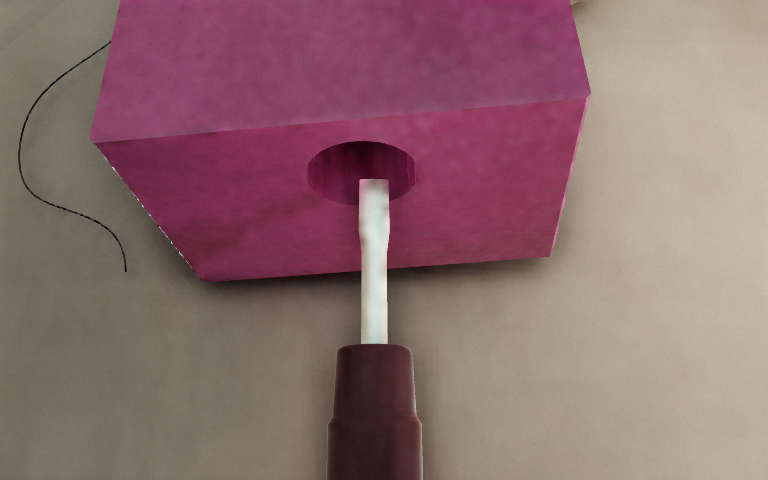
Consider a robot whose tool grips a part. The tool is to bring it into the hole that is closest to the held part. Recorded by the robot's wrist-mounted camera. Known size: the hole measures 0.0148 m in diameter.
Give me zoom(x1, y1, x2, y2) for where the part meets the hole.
zoom(180, 30, 580, 430)
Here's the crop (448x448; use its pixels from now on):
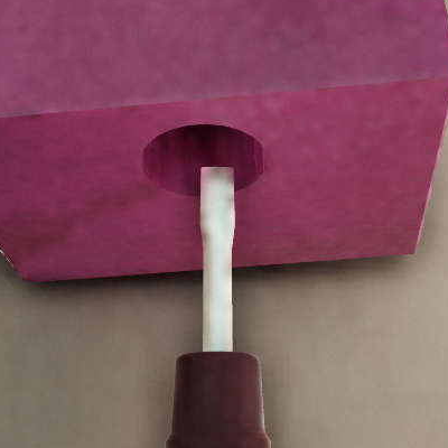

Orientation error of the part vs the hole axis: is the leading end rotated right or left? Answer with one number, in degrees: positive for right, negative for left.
+1

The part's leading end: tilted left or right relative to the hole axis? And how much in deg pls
Right, 1°
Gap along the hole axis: 1 mm
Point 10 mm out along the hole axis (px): (205, 237)

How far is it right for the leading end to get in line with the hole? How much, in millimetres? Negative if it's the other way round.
-2
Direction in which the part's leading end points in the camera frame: [-0.01, -0.96, 0.29]
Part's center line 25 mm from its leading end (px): (217, 383)
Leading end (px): (217, 167)
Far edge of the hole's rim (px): (205, 196)

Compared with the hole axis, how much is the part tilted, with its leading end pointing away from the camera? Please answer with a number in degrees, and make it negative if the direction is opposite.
-12
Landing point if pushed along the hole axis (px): (217, 164)
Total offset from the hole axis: 2 mm
